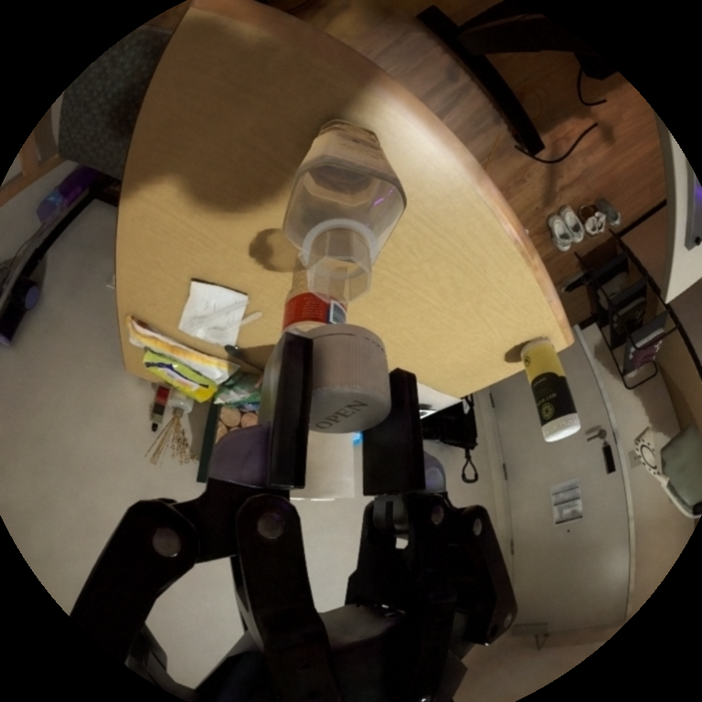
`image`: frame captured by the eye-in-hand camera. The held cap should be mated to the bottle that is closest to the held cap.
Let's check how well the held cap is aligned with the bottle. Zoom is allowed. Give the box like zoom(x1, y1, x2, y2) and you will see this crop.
zoom(200, 180, 490, 470)
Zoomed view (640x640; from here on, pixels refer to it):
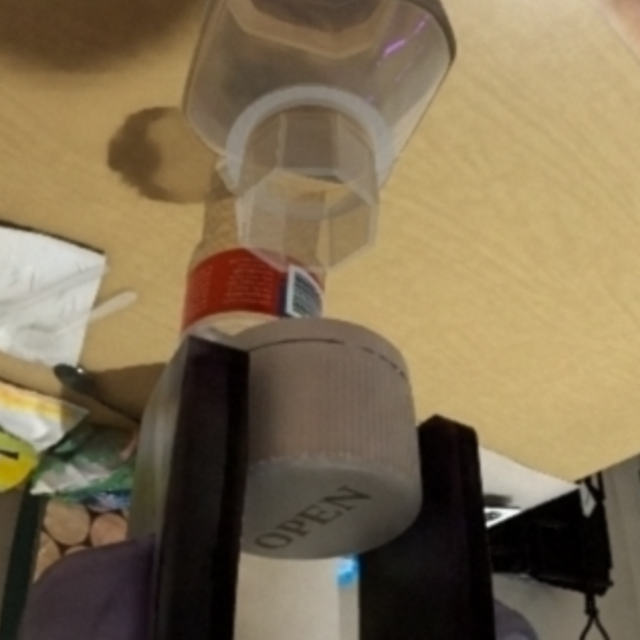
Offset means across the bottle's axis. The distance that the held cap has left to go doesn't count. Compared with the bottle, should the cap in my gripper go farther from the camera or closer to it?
It should go closer to the camera.
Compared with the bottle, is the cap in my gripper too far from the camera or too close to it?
It's too far from the camera.
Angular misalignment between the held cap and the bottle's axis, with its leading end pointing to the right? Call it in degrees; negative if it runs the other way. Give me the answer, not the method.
-2
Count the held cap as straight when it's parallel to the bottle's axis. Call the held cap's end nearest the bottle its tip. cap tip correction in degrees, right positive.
2
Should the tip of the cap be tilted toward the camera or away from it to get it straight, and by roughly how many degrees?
Toward the camera, 6°
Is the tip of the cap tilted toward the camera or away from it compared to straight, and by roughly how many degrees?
Away from the camera, 6°
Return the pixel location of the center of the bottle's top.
(307, 224)
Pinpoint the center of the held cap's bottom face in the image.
(304, 390)
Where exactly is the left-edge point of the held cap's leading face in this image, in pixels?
(199, 391)
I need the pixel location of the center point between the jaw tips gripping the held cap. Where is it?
(312, 414)
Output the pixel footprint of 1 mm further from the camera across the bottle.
4.3
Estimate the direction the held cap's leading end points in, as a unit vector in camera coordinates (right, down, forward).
[-0.06, -0.78, 0.63]
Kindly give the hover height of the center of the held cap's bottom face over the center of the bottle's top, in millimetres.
29.8 mm
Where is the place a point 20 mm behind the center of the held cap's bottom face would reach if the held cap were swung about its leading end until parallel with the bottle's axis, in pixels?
(301, 519)
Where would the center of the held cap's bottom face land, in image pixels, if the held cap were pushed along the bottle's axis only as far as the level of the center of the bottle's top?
(308, 248)
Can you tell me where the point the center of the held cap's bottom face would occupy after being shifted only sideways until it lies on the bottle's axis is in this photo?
(303, 368)
